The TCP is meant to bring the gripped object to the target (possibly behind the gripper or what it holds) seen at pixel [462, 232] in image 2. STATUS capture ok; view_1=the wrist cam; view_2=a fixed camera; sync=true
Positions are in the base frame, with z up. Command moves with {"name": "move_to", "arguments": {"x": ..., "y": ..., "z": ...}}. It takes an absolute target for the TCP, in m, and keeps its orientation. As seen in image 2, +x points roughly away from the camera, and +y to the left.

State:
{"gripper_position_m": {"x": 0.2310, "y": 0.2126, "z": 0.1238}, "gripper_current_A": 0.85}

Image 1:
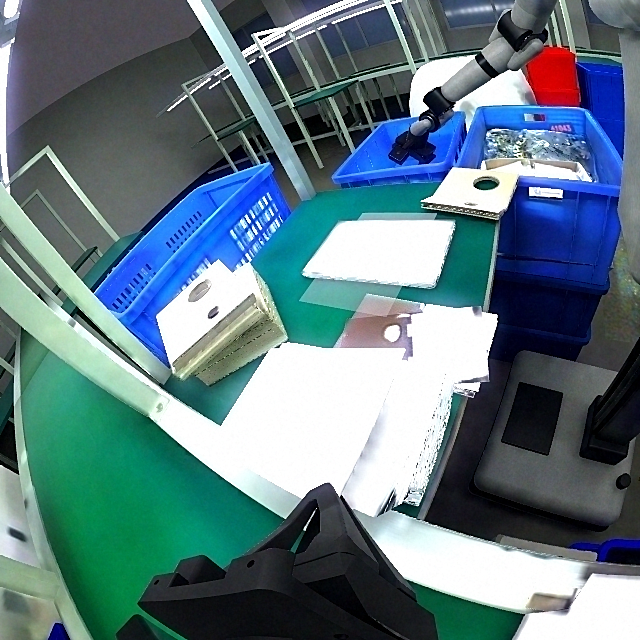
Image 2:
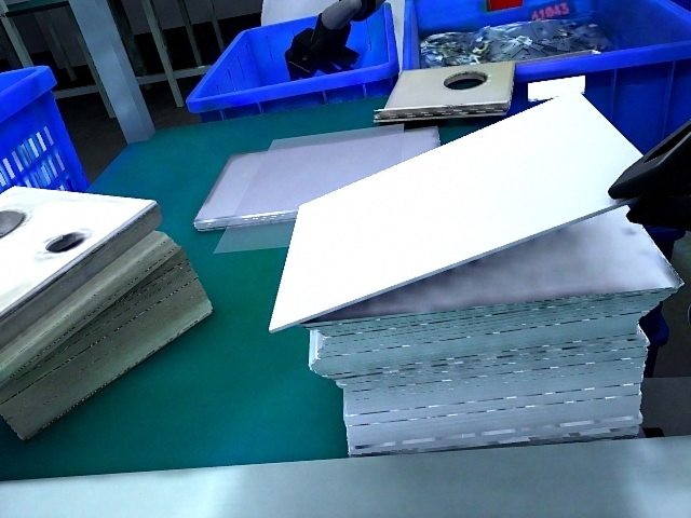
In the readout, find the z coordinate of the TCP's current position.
0.1238 m
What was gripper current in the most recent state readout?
0.85 A
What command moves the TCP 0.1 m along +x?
{"name": "move_to", "arguments": {"x": 0.3310, "y": 0.2126, "z": 0.1238}}
